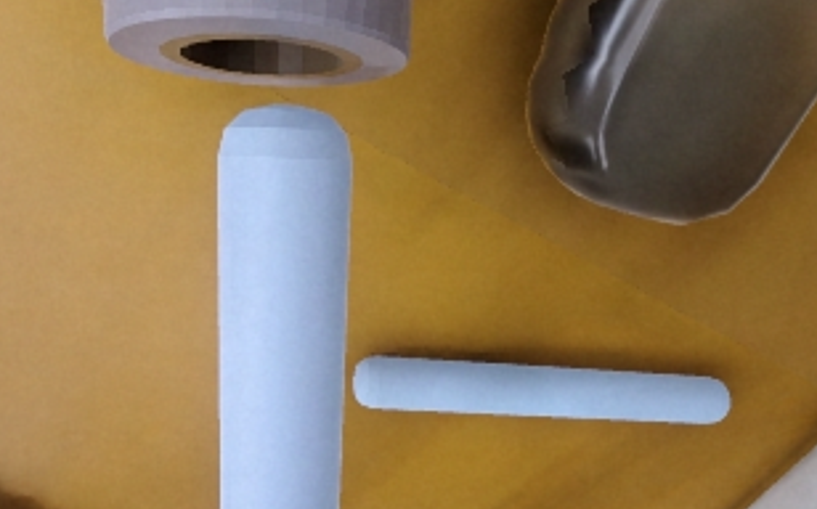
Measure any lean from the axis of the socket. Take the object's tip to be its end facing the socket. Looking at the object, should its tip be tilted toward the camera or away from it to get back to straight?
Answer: away

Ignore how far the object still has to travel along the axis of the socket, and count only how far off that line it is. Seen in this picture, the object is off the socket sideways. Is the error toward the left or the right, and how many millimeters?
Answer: Toward the right, 2.4 mm

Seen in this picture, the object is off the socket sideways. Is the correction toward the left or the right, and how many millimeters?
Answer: Toward the left, 2.4 mm

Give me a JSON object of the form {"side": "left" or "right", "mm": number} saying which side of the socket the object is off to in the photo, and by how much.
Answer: {"side": "right", "mm": 2.4}
